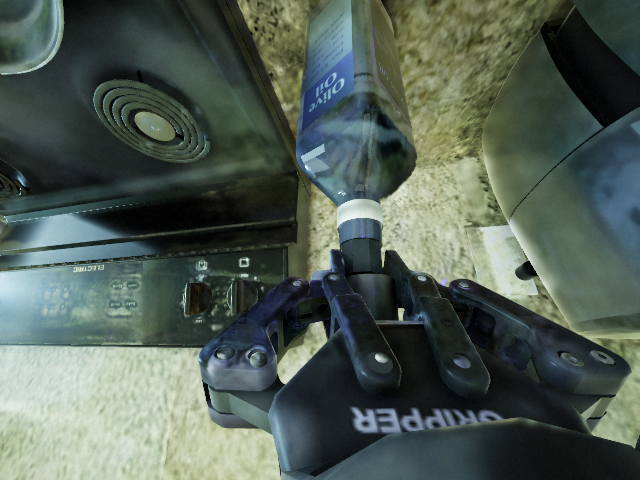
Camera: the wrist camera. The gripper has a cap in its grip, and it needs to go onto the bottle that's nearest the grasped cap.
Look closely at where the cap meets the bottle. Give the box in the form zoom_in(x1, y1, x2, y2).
zoom_in(300, 240, 400, 340)
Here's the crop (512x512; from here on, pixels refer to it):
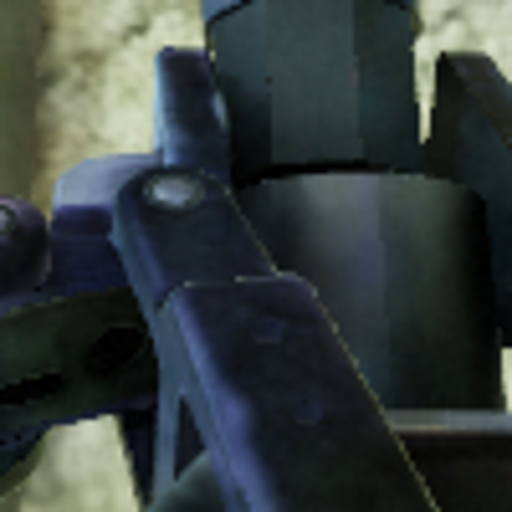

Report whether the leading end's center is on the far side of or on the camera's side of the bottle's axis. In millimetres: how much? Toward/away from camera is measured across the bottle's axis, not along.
Unclear from this view: probably between 8.0 mm to the camera's side and 2.0 mm to the far side. I'd look again from closer, or from another side.

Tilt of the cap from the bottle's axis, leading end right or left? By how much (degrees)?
0 degrees

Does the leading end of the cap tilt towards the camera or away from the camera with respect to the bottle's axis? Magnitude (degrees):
0 degrees
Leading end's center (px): (347, 210)
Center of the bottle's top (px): (319, 191)
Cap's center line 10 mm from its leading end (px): (351, 294)
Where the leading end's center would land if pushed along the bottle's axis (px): (345, 182)
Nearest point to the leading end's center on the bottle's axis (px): (321, 219)
